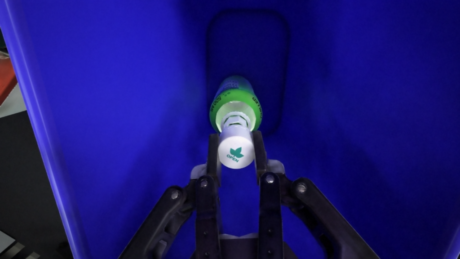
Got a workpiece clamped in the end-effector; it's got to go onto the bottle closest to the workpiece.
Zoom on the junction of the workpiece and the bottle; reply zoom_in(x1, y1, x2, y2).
zoom_in(190, 90, 290, 190)
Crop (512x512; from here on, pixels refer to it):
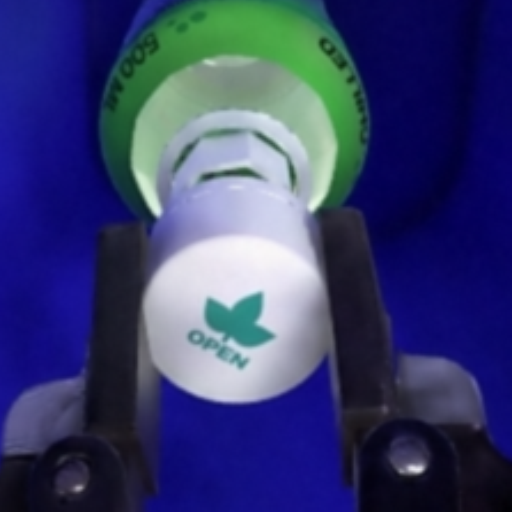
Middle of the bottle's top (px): (233, 220)
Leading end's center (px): (236, 256)
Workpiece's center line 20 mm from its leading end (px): (236, 321)
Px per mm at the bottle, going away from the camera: 4.9
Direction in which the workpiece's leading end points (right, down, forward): [0.03, -0.43, 0.90]
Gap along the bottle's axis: 20 mm
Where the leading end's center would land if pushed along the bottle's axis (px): (235, 210)
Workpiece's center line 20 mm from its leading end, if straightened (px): (236, 313)
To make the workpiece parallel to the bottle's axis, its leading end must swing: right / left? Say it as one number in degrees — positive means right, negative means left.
0
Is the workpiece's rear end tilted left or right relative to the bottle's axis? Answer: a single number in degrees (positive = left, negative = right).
0
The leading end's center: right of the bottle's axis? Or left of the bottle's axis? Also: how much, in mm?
0 mm
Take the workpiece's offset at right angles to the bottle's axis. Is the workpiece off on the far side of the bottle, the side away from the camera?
No
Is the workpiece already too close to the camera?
Yes
